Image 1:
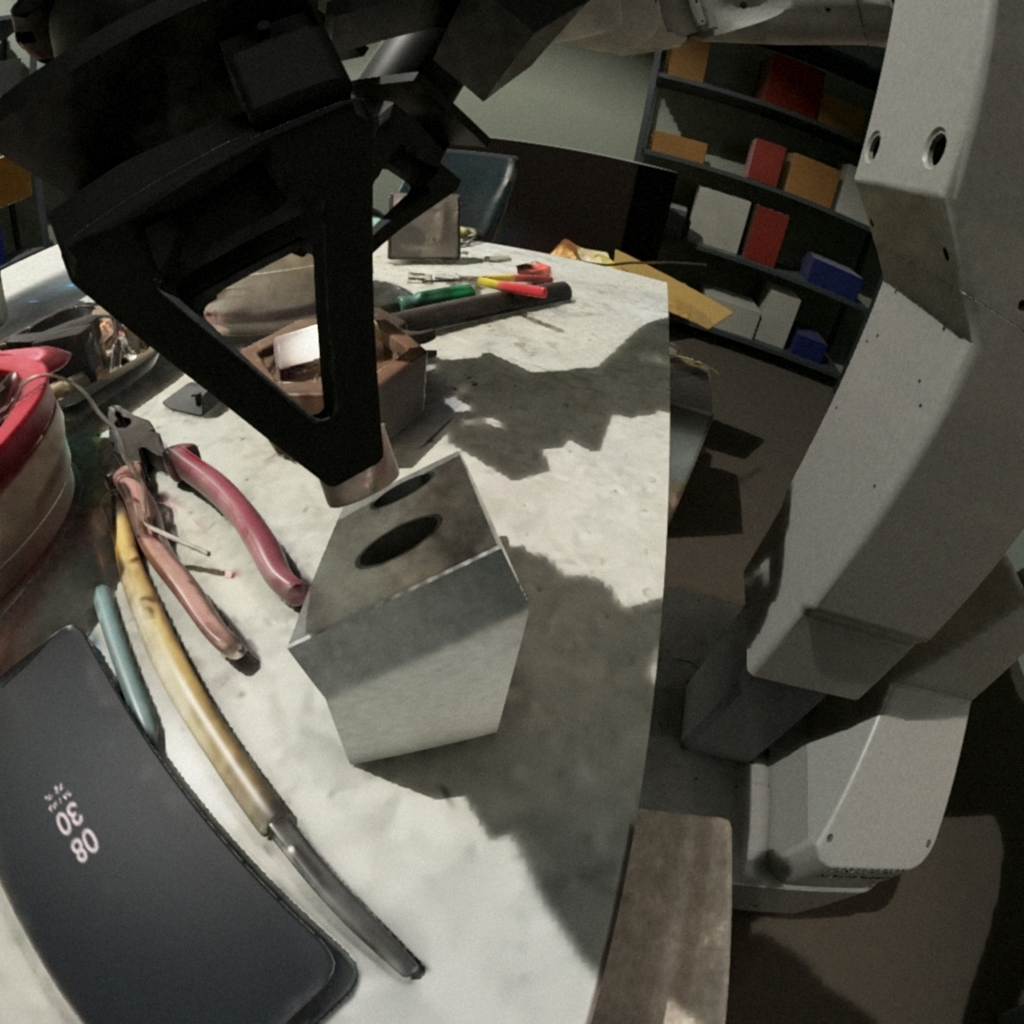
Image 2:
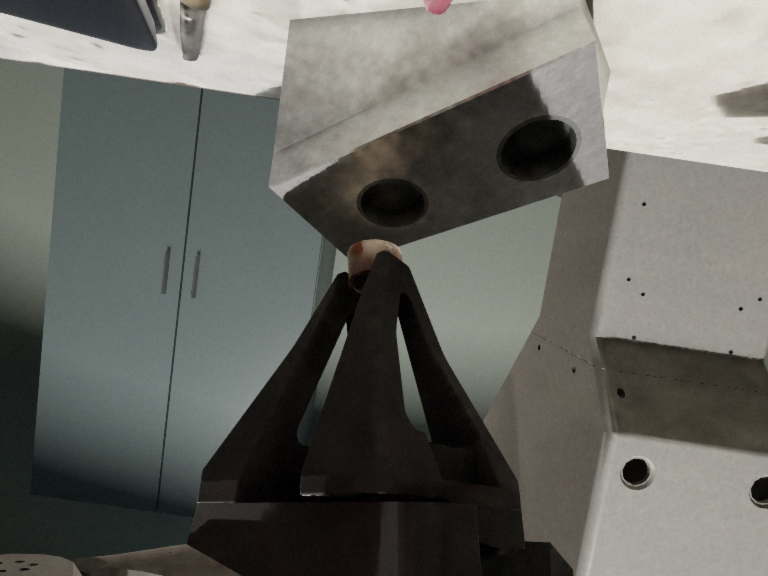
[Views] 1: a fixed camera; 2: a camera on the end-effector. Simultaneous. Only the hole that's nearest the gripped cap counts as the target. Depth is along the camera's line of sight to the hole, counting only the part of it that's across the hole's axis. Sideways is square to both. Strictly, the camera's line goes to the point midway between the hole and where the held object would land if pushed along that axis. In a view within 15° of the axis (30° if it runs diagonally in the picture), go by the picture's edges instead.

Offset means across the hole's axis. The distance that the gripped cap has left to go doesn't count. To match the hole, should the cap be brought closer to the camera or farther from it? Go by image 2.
Closer

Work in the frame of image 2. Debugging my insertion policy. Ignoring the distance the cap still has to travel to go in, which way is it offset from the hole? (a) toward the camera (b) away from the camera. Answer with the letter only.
b

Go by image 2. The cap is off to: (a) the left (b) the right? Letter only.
a

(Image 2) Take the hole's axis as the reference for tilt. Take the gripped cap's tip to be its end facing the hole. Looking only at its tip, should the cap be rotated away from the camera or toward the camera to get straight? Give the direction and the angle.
Away from the camera, 4°
